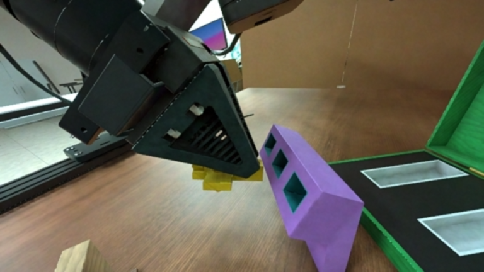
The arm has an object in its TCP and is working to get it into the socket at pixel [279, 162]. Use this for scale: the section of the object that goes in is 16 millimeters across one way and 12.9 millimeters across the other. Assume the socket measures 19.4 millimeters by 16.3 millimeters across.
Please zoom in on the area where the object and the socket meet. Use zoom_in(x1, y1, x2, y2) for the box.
zoom_in(190, 120, 330, 260)
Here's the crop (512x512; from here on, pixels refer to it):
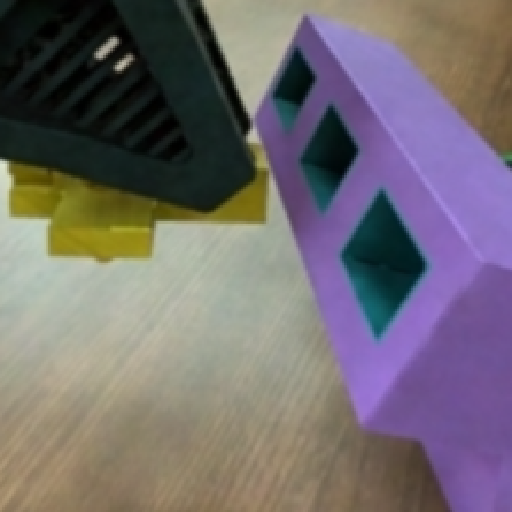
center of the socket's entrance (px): (326, 156)
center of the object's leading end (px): (263, 181)
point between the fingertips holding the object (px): (233, 157)
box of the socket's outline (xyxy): [299, 103, 359, 214]
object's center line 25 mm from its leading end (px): (154, 179)
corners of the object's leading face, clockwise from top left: (261, 143), (269, 168), (266, 224), (258, 194)
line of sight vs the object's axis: 83°
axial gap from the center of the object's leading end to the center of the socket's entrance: 8.3 mm
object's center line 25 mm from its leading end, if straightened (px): (161, 153)
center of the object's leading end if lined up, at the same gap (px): (293, 146)
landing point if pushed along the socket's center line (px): (295, 191)
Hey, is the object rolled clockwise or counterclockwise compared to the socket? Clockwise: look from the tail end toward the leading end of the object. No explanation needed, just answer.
counterclockwise
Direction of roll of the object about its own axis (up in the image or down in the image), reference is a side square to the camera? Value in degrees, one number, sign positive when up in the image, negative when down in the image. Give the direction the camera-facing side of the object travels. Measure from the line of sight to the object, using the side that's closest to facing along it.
-23
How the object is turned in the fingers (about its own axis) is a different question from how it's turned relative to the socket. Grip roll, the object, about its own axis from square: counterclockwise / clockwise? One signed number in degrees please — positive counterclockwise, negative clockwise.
+12
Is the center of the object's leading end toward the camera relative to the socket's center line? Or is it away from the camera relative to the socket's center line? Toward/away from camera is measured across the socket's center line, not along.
away
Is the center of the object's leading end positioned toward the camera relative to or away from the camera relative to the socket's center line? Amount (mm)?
away, 10.3 mm
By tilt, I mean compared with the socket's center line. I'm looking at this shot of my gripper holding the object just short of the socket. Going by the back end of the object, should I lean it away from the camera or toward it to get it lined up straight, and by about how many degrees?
Toward the camera, 16°
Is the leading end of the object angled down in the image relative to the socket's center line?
no
